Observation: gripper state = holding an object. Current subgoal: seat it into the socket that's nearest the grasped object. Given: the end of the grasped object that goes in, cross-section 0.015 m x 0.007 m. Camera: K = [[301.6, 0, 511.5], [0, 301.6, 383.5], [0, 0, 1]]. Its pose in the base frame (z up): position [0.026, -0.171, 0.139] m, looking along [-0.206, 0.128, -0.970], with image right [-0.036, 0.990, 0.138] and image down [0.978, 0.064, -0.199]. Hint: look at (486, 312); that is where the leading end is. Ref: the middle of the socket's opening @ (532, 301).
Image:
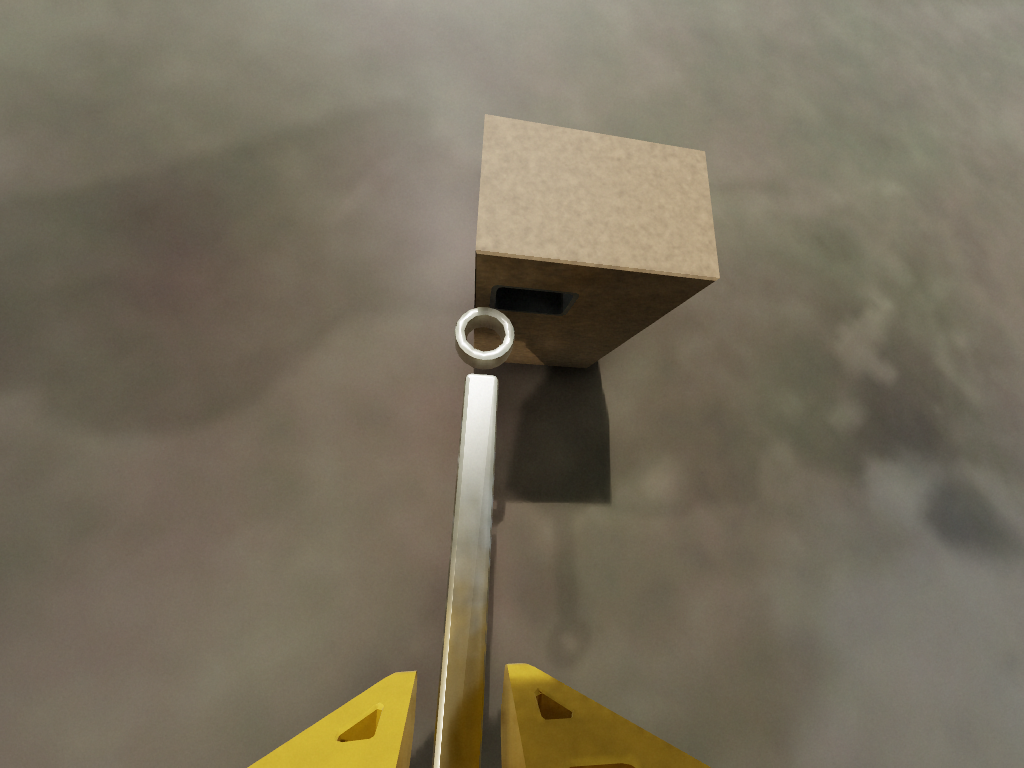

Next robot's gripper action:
Tilt the object's tail end 6 deg away from the camera, pivoting on its leading end. Move the object 12.2 mm right and 3.7 mm away from the camera. Then slide it straight in.

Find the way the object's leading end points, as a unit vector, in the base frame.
[-0.99, 0.01, -0.11]

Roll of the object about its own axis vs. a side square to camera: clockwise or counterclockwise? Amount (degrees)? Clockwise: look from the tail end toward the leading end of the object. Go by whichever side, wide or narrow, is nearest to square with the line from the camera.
Clockwise, 1 deg

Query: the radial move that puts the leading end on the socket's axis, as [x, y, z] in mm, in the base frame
[0.0, 12.6, -2.3]

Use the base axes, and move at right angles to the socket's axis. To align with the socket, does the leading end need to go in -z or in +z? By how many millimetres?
-z, 2.3 mm

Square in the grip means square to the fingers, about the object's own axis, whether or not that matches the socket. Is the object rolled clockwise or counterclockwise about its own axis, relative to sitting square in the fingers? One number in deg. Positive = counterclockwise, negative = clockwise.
1
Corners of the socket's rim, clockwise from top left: (497, 286), (575, 294), (561, 314), (493, 308)
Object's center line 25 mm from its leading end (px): (479, 405)
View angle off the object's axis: 59 deg
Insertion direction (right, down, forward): [0.04, -0.98, 0.21]
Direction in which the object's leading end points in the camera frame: [0.03, -0.95, 0.32]
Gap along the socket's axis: 5.6 mm
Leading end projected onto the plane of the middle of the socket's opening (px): (487, 293)
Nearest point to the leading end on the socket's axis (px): (531, 320)
